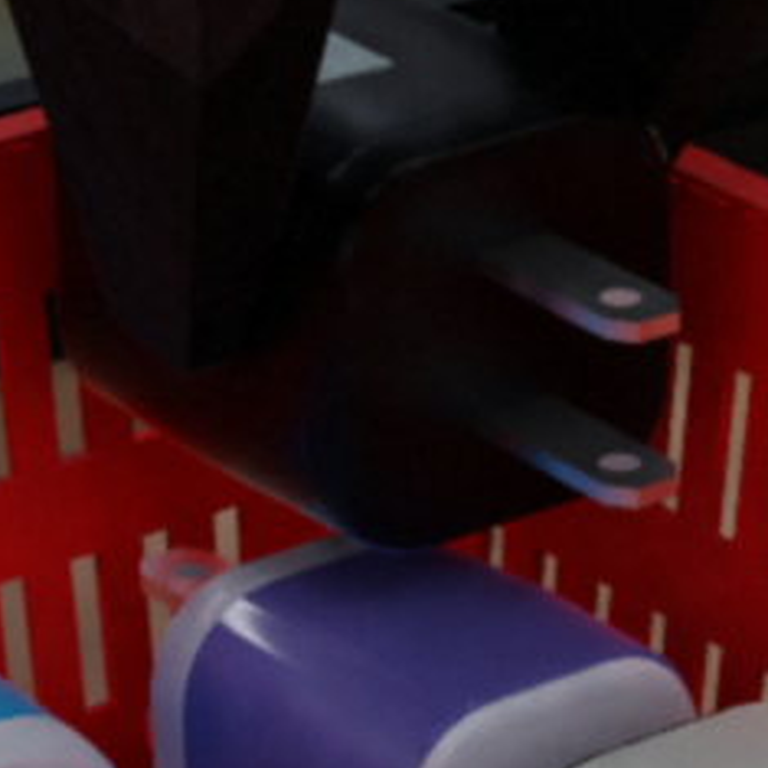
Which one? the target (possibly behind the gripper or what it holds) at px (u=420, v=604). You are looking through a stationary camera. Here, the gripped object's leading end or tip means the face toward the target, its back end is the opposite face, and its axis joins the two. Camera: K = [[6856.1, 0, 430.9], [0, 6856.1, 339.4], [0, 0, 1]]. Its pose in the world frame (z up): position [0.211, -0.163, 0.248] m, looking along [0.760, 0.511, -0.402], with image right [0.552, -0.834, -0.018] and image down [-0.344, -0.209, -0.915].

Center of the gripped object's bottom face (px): (359, 451)
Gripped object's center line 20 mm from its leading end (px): (357, 203)
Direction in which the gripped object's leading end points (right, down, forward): [0.00, 0.91, 0.41]
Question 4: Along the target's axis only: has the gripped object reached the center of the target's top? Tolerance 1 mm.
No
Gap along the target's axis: 3.1 mm
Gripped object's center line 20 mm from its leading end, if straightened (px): (353, 203)
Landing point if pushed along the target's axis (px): (360, 488)
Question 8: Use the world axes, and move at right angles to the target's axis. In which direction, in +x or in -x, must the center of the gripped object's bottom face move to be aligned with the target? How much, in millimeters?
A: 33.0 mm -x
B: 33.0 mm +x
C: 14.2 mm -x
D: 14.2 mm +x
C
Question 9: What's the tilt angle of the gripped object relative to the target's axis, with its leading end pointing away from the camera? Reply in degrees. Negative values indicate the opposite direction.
0
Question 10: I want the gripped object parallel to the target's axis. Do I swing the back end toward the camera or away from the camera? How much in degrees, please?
0°
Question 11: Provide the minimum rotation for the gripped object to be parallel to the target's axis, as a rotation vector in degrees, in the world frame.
[-1, 0, 0]
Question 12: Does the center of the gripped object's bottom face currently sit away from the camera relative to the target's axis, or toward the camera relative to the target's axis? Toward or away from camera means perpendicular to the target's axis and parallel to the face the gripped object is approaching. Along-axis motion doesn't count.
Away
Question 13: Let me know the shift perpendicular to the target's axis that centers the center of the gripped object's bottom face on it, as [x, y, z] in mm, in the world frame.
[-14.2, -14.8, 0.0]
